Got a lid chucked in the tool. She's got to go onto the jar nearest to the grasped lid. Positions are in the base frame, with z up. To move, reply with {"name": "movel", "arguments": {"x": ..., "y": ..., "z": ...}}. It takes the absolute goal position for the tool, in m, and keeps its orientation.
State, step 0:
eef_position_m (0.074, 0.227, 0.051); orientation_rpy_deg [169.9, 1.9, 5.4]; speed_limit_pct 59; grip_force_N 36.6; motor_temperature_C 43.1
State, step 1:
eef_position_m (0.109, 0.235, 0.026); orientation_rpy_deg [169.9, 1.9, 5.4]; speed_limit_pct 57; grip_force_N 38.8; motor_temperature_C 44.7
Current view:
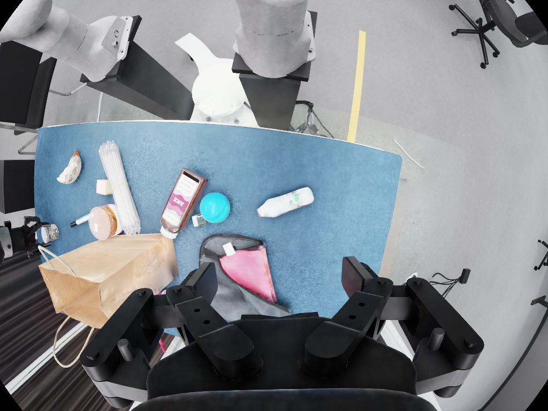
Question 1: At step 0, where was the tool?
(0.074, 0.227, 0.051)

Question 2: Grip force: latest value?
38.8 N

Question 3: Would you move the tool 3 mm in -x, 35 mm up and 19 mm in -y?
{"name": "movel", "arguments": {"x": 0.106, "y": 0.216, "z": 0.061}}
